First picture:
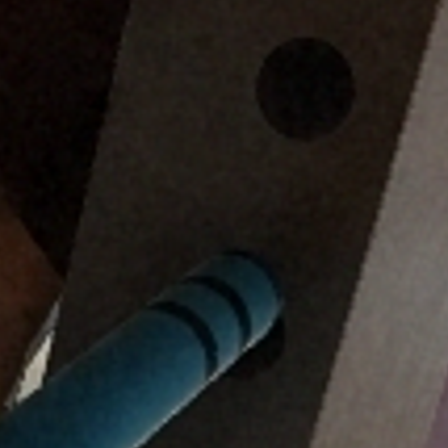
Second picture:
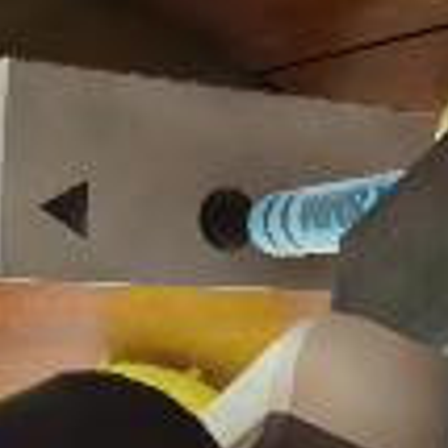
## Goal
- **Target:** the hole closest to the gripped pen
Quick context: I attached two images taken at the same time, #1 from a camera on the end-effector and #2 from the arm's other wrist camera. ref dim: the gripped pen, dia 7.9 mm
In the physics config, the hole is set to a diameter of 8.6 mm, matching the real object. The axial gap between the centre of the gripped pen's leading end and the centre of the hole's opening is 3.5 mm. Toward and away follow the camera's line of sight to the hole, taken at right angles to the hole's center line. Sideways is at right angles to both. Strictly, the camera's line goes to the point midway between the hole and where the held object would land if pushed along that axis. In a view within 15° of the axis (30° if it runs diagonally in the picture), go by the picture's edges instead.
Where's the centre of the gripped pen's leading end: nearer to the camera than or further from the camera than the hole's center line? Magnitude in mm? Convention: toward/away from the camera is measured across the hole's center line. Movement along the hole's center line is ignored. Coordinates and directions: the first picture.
Nearer, 3.6 mm

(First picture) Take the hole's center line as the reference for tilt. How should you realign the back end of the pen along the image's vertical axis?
Tilt it up

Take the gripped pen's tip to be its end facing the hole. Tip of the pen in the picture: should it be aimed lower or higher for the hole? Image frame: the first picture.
lower

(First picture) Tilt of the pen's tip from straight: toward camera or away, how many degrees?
Toward, 7°

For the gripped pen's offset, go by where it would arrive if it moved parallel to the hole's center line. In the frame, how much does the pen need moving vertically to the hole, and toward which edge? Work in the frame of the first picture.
3.1 mm, toward the bottom edge

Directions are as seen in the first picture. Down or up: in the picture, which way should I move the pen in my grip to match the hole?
down
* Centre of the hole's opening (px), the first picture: [239, 331]
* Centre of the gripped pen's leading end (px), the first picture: [243, 290]
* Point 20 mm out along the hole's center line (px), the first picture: [141, 378]
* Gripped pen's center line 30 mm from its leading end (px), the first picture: [70, 432]
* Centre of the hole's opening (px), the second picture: [228, 219]
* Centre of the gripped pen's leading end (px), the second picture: [272, 224]
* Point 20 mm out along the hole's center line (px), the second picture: [312, 212]
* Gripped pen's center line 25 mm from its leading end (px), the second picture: [352, 216]
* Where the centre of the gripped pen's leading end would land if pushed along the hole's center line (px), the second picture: [258, 225]
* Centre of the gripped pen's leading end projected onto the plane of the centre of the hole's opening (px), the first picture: [258, 283]
